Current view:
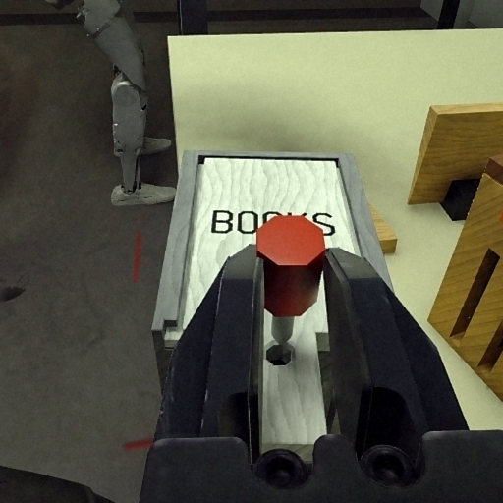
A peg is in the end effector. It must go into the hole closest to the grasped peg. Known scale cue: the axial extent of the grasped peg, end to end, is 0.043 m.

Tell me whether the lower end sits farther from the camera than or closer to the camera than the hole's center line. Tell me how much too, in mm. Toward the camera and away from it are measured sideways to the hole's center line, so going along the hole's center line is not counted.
3 mm farther

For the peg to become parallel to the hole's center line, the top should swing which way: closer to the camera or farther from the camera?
farther

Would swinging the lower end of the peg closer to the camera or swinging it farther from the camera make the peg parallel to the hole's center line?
closer

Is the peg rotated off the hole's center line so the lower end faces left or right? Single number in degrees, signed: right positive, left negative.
0.3

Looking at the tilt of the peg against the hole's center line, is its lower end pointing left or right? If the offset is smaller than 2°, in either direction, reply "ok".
ok

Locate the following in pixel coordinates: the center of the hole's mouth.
(279, 352)

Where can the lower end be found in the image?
(281, 339)

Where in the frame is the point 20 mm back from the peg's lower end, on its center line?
(284, 299)

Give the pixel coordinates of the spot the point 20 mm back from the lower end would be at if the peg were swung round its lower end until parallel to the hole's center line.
(286, 290)

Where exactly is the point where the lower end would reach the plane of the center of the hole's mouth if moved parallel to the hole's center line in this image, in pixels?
(280, 343)
